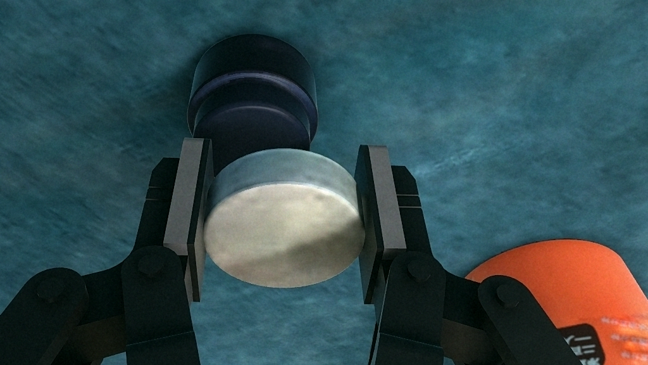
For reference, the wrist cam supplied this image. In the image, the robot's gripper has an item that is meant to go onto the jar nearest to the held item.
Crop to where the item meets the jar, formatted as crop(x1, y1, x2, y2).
crop(60, 0, 410, 350)
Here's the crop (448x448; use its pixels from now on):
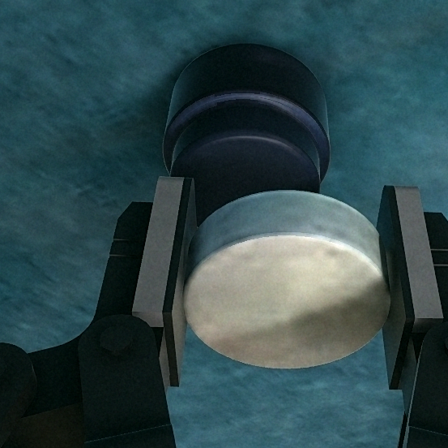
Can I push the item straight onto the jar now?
No. Shift the item 9.5 mm to the left and 4.4 mm further from the camera. Then slide it straight on.
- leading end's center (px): [287, 261]
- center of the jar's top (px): [245, 193]
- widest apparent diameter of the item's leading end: 198 px
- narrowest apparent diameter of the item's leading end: 135 px
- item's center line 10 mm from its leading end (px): [287, 299]
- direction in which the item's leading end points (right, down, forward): [-0.04, -0.71, 0.71]
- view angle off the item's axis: 46.9 degrees
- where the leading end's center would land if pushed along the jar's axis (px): [287, 180]
